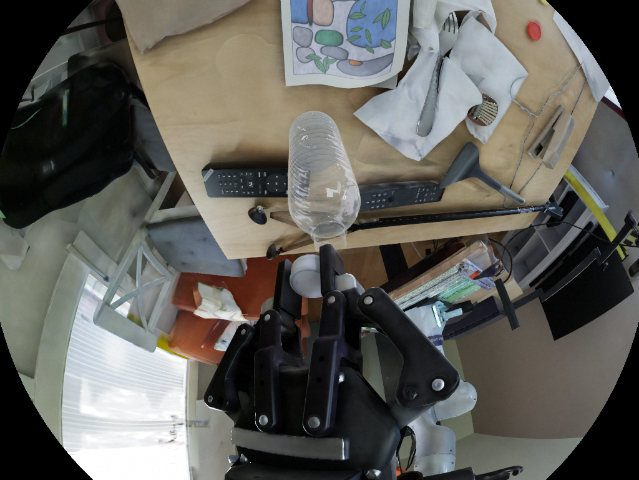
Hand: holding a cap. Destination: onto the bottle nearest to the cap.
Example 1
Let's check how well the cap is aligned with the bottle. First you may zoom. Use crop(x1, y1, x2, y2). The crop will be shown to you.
crop(250, 170, 400, 320)
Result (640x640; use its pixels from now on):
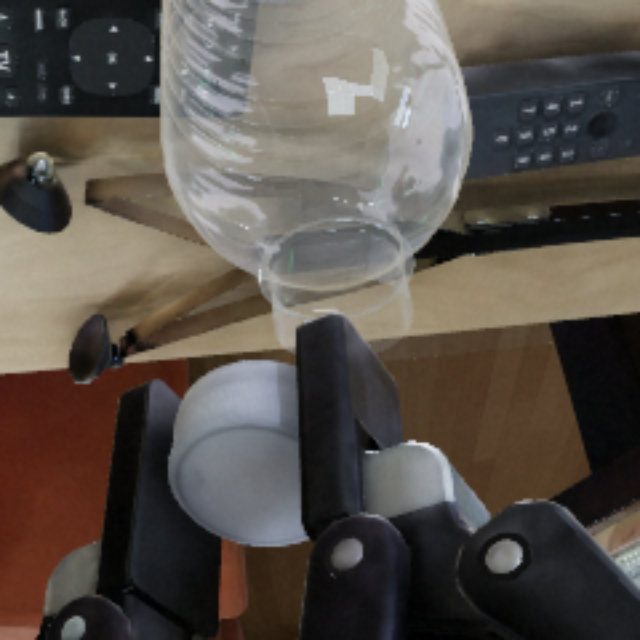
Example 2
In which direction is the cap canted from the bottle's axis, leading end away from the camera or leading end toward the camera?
Away
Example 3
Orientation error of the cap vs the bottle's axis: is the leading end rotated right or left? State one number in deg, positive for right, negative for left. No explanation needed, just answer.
+9
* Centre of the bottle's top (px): (337, 277)
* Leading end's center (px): (267, 433)
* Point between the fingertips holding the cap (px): (261, 385)
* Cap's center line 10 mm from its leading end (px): (259, 477)
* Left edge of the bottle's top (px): (257, 286)
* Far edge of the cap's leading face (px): (272, 499)
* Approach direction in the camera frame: [-0.09, -0.79, 0.61]
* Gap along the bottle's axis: 30.4 mm
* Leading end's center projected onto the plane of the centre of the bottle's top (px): (255, 280)
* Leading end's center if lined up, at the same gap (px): (359, 428)
